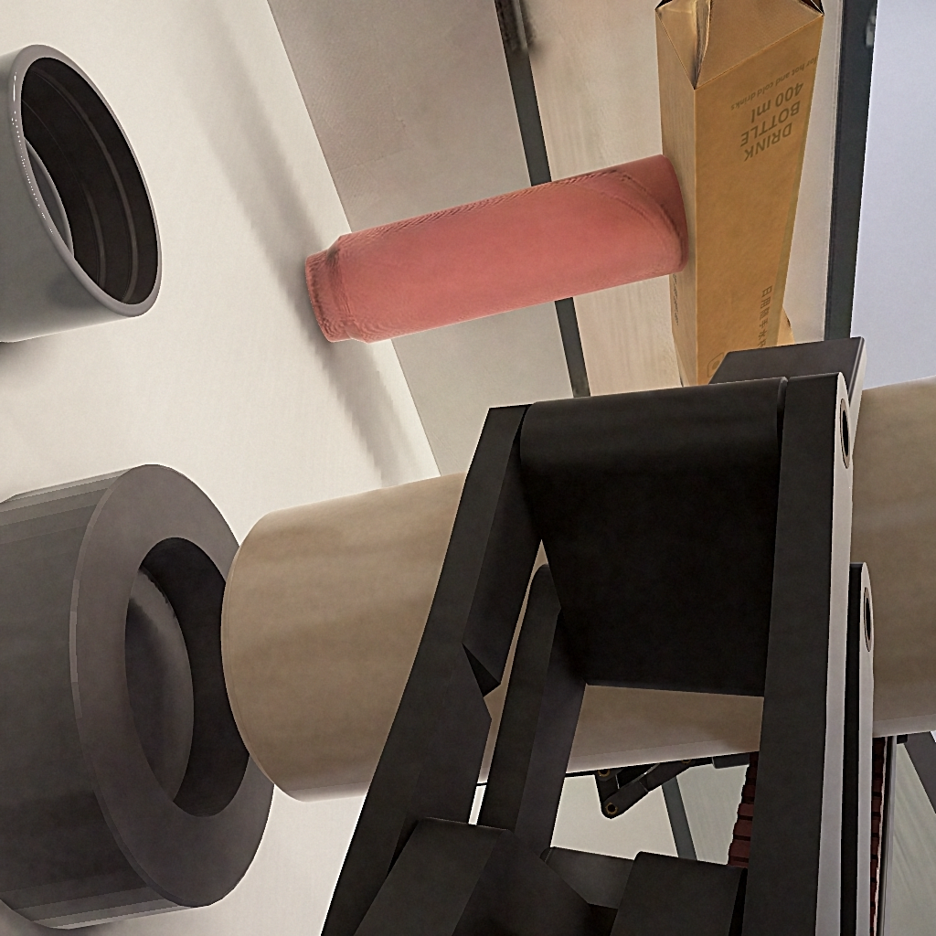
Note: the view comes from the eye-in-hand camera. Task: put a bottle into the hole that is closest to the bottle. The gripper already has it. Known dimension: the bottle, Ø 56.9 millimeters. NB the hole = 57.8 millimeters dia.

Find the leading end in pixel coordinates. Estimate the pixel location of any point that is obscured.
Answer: (291, 652)

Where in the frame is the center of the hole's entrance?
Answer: (197, 671)

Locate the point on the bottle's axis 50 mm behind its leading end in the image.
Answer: (534, 613)

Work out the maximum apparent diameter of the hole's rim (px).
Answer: 281 px

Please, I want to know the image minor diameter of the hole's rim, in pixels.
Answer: 125 px

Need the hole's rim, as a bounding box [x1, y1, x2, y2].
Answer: [125, 538, 253, 816]

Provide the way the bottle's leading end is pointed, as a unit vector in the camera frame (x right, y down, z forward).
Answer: [-0.95, 0.19, 0.24]

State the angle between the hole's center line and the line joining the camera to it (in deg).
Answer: 65 degrees

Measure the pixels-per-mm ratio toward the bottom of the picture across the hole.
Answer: 4.8

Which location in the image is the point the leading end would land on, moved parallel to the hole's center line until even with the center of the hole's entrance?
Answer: (181, 674)

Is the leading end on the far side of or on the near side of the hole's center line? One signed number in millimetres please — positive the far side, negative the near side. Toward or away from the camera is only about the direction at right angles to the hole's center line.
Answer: -7.8

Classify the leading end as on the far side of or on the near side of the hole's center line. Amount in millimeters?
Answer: Near side, 7.8 mm

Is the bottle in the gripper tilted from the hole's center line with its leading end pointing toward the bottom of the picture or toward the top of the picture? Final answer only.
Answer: Up

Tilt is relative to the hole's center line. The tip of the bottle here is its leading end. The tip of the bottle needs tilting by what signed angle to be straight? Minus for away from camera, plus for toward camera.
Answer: +7°

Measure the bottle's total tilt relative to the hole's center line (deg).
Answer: 8 degrees

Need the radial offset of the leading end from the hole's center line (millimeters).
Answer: 7.8 mm
